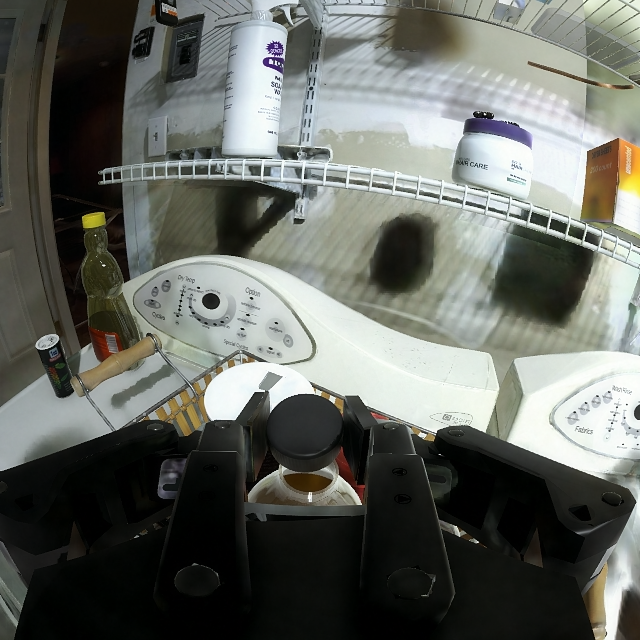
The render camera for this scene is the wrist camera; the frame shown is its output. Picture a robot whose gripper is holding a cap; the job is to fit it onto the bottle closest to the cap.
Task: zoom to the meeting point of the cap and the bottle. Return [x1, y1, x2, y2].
[220, 390, 380, 550]
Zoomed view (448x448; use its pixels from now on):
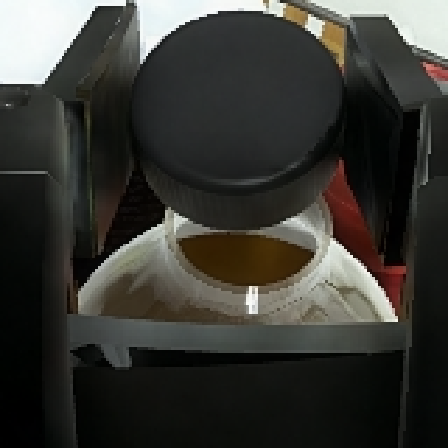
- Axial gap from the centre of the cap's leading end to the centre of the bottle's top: 15.4 mm
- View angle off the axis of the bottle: 35 deg
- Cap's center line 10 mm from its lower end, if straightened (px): (245, 93)
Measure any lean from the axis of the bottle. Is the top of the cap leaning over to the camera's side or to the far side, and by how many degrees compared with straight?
To the camera's side, 12 degrees.
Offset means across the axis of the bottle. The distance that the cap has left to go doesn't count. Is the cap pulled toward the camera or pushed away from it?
pushed
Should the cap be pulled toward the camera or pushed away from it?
pulled
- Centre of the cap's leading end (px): (240, 139)
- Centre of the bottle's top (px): (248, 222)
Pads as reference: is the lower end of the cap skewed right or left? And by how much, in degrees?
1 deg right
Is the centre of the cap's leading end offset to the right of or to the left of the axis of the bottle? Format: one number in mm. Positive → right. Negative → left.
-2.7
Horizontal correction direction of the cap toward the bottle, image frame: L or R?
R
